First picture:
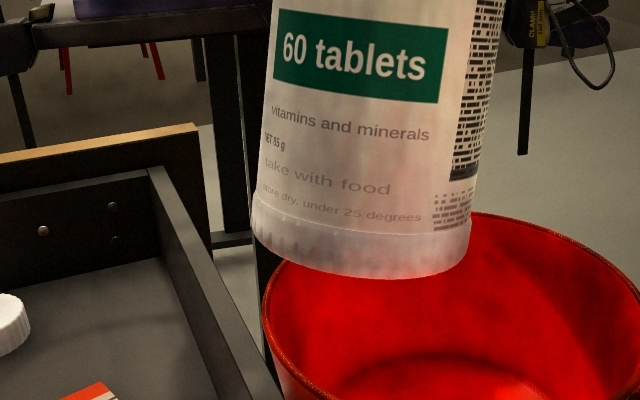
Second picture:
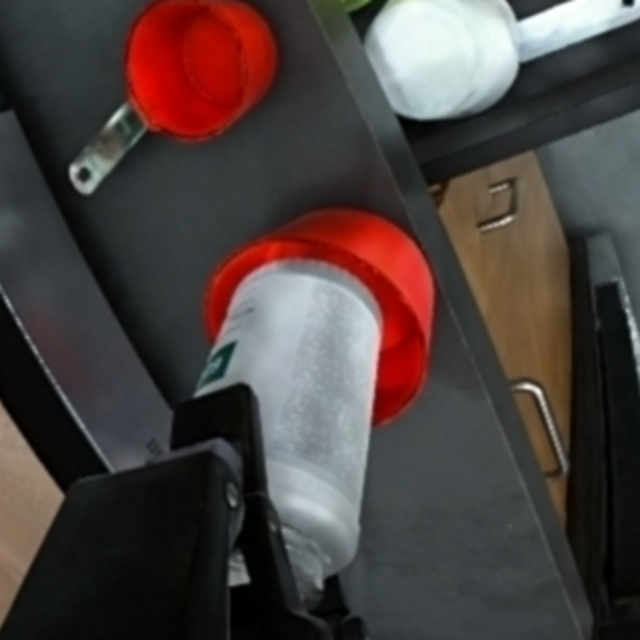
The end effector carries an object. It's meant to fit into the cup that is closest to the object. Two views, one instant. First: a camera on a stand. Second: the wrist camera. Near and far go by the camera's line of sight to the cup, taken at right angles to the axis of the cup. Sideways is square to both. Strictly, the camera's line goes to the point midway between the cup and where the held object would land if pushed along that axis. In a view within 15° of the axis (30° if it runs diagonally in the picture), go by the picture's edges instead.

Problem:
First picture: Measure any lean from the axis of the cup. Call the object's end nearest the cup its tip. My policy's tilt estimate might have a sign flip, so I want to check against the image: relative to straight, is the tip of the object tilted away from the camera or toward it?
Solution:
The tip is tilted toward the camera.
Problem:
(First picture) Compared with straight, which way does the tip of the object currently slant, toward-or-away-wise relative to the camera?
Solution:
Toward the camera
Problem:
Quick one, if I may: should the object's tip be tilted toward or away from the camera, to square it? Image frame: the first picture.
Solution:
Away
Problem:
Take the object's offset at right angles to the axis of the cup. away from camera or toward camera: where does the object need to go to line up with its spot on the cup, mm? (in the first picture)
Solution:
toward camera, 5.1 mm
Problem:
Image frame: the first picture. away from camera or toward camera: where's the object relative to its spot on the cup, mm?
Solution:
away from camera, 5.1 mm
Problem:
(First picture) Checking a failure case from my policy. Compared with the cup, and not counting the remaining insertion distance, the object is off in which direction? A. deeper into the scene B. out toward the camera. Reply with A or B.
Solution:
A
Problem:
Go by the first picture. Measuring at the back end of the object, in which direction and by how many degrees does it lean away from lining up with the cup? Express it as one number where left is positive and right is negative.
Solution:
-8°
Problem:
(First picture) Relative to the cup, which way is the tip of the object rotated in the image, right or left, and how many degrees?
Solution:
Left, 8 degrees
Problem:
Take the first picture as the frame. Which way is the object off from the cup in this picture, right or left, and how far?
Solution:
Left, 22.9 mm
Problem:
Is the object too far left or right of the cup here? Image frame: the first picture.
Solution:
left
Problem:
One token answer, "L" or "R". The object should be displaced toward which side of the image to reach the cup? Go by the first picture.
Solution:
R
